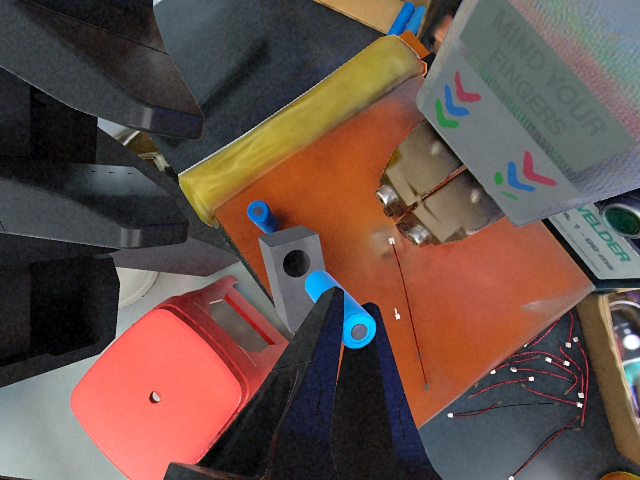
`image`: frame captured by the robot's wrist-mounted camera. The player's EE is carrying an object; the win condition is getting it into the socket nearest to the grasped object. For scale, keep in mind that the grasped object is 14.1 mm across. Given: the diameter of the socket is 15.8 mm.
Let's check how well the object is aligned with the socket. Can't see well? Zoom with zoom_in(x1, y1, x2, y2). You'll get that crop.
zoom_in(260, 220, 390, 350)
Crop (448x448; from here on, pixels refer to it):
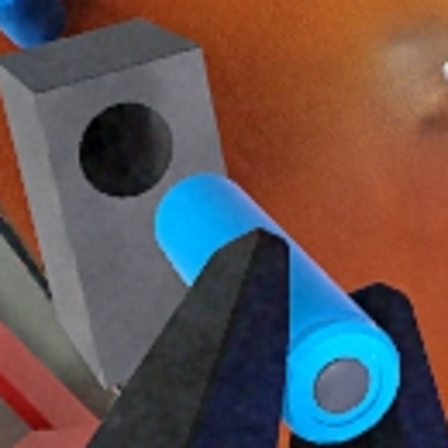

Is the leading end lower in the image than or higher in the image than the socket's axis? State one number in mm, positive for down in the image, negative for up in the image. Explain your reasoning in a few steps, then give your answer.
Leading end at (200, 217), socket at (126, 150)
Gap along the axis ≈ 22.5 mm
Pushed straight in, it lands at (150, 177)
Its miss has a component of 29.1 px down in the image
Scale that way ≈ 5.98 px/mm
Offset = 29.1 / 5.98 = 4.9 mm
So: 4.9

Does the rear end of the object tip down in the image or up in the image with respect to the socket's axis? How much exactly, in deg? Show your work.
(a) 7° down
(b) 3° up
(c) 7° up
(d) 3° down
Leading end at (200, 217)
50 mm back along its center line: (343, 387)
If it were straight, that would be at (370, 357)
The difference has a component of 25.8 px down in the image
At about 8.84 px/mm, that's 25.8 / 8.84 = 2.9 mm
Its rear end leans asin(2.9 / 50) = 3° that way, so its leading end points up in the image
So: d

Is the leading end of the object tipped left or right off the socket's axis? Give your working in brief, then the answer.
Leading end at (200, 217)
50 mm back along its center line: (343, 387)
If it were straight, that would be at (370, 357)
The difference has a component of 25.7 px left
At about 8.54 px/mm, that's 25.7 / 8.54 = 3.0 mm
Its rear end leans asin(3.0 / 50) = 3° that way, so its leading end points right
So: right
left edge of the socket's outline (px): (78, 155)
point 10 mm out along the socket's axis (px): (146, 166)
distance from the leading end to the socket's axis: 6.3 mm
